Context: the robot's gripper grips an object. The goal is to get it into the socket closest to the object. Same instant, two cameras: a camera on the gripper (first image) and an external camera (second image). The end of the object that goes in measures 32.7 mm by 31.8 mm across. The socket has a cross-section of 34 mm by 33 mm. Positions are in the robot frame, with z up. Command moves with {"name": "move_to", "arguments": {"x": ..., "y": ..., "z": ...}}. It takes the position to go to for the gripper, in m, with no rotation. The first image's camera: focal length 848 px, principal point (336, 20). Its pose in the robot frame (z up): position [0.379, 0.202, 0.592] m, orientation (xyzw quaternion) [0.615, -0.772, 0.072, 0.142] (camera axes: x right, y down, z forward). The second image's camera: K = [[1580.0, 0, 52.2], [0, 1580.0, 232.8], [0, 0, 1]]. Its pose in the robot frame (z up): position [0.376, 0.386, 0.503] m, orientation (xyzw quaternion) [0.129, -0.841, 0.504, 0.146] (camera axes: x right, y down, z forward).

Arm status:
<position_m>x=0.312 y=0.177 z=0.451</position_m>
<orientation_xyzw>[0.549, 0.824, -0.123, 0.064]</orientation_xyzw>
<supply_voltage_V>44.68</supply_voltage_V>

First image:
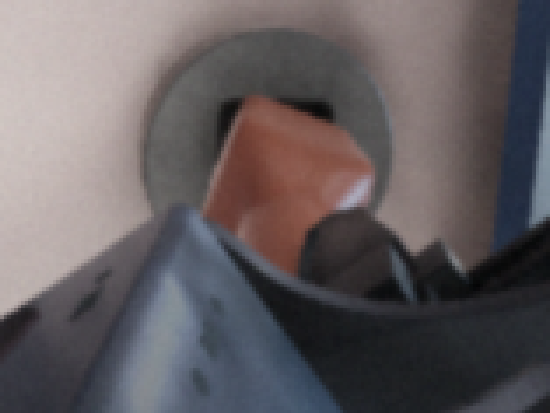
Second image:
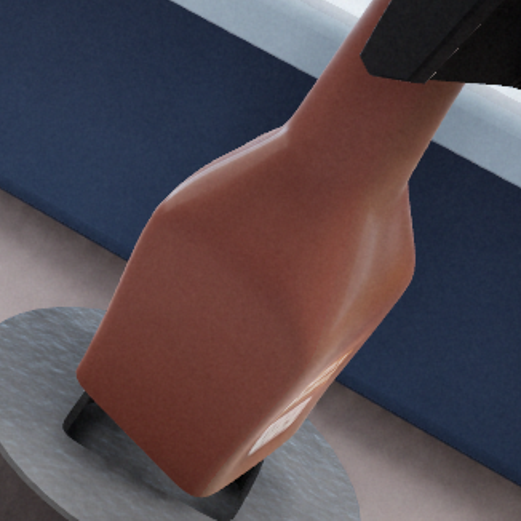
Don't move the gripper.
{"name": "move_to", "arguments": {"x": 0.312, "y": 0.177, "z": 0.451}}

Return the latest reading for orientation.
[0.549, 0.824, -0.123, 0.064]
